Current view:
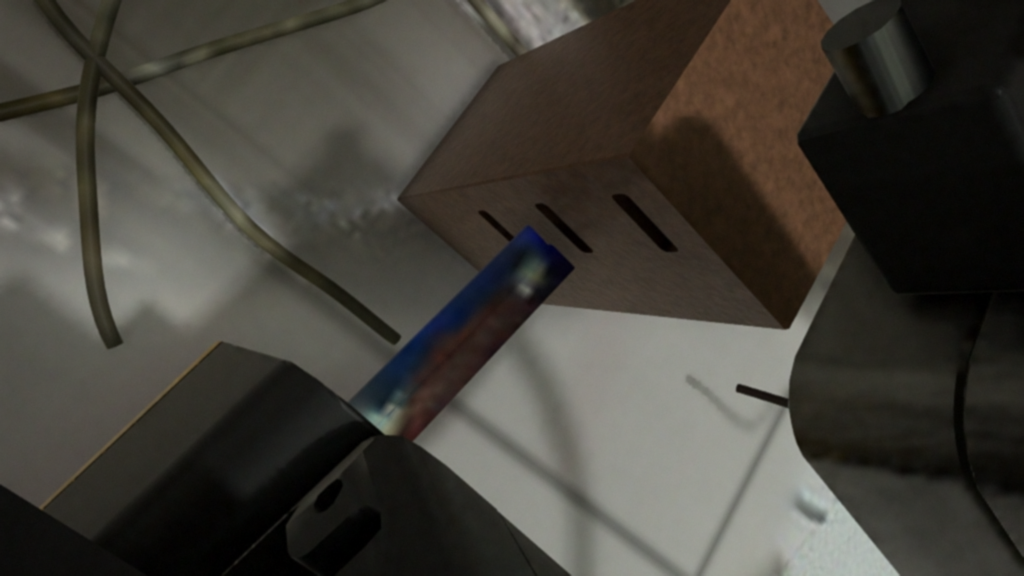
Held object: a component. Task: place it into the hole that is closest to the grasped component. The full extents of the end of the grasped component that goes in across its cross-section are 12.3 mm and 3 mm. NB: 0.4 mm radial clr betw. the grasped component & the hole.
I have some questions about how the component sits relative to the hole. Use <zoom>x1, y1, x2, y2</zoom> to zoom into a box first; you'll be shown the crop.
<zoom>300, 110, 660, 470</zoom>
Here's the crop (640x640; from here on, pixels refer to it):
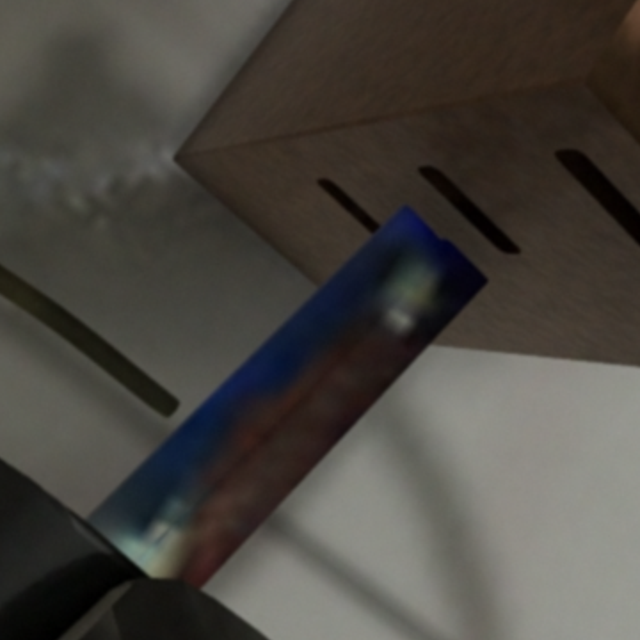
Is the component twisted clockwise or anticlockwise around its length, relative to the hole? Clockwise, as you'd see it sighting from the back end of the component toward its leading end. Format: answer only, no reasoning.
anticlockwise
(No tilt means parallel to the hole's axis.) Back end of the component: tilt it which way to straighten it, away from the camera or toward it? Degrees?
Toward the camera, 11°
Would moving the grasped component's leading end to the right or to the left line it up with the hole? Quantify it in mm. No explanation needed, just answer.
right, 0.1 mm
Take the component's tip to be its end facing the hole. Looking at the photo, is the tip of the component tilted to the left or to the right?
To the right.
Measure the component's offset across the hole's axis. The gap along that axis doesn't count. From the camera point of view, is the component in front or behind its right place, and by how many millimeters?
Behind, 2.0 mm
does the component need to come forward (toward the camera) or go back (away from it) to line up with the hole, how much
forward, 2.0 mm
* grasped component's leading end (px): x=448, y=240
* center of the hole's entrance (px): x=470, y=211
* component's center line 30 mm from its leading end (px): x=227, y=468
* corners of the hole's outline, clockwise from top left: x=413, y=167, x=434, y=164, x=525, y=254, x=502, y=254
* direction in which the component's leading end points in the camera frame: [0.69, -0.72, 0.08]
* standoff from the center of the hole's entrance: 2.9 mm
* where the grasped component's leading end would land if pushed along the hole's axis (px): x=464, y=217
